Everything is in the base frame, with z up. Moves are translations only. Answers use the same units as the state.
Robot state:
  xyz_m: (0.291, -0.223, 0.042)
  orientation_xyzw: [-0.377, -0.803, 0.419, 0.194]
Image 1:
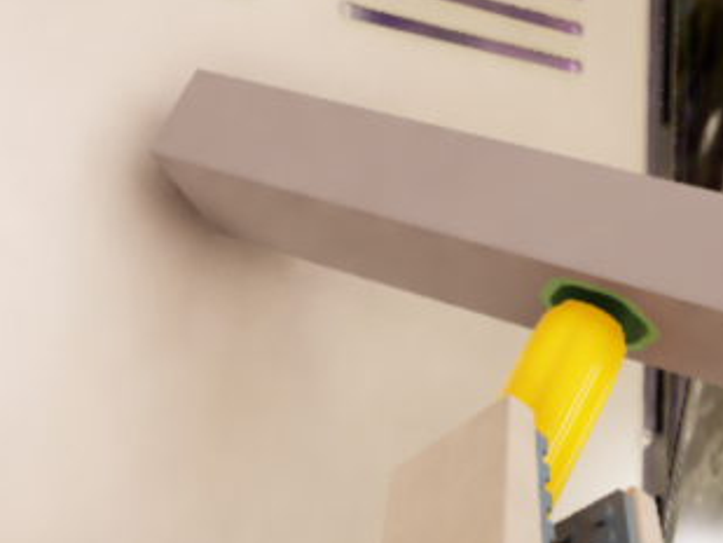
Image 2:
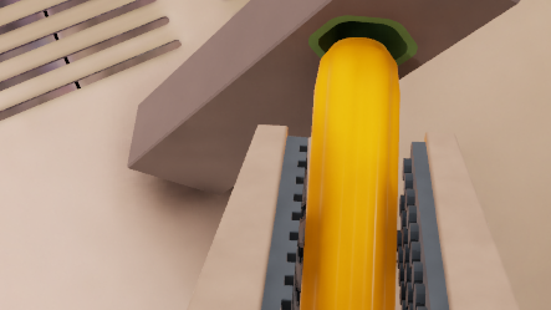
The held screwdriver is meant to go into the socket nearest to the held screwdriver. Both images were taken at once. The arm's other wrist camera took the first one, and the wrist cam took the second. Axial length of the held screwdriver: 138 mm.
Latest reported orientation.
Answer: [-0.377, -0.803, 0.419, 0.194]
